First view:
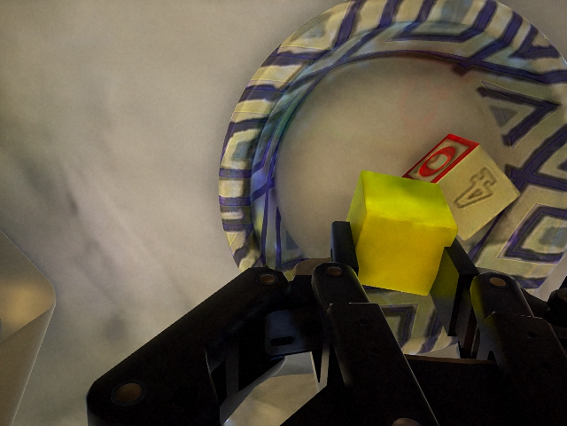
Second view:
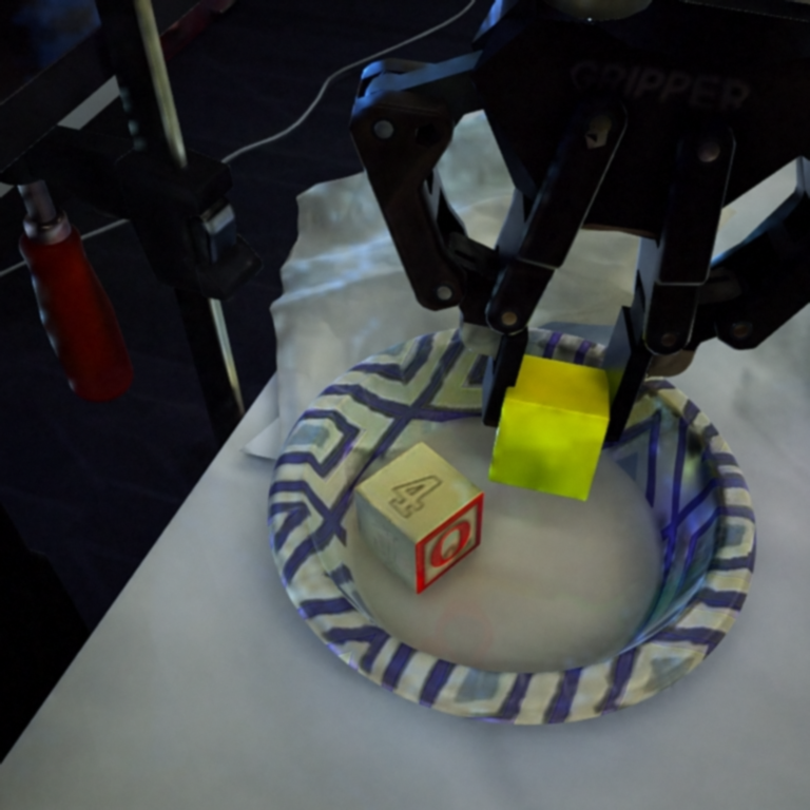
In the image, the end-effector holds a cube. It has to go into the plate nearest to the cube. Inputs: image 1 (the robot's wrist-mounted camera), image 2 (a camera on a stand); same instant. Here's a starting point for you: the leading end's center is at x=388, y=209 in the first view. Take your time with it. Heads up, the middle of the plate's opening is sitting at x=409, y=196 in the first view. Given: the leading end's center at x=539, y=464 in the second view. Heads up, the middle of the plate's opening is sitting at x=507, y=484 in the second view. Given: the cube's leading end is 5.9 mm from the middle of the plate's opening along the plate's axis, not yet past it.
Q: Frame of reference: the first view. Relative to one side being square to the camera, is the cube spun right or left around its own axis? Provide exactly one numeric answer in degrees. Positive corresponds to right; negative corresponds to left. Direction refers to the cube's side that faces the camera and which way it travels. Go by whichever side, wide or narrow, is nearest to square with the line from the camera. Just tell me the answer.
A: 26.5
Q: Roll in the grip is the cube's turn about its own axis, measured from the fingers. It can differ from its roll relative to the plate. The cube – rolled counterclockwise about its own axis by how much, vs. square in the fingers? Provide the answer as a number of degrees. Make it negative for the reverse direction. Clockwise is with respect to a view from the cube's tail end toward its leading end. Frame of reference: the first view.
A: -8.5
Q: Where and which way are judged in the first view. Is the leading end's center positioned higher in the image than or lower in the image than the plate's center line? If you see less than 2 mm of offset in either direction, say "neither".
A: lower
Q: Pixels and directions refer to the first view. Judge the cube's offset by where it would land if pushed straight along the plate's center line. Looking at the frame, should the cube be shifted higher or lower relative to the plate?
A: Higher
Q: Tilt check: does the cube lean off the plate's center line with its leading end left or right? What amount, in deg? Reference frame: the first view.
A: 7.2° right
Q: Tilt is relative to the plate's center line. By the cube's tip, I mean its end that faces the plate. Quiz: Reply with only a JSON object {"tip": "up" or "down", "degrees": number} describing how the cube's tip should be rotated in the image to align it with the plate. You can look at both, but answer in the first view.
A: {"tip": "down", "degrees": 15.7}
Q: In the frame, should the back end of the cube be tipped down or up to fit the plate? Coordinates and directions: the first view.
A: up
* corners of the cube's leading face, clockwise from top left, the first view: x=360, y=168, x=440, y=183, x=414, y=245, x=342, y=232
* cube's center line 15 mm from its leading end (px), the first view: x=393, y=232
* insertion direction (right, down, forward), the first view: [-0.05, -0.31, 0.95]
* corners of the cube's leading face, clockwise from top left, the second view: x=497, y=430, x=587, y=448, x=586, y=502, x=487, y=481
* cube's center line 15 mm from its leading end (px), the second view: x=549, y=424
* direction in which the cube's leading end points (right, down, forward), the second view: [-0.12, 0.85, 0.52]
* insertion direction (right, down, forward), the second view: [0.02, 0.68, 0.73]
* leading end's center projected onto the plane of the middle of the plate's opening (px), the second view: x=538, y=476
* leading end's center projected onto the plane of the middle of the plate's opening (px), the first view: x=384, y=204
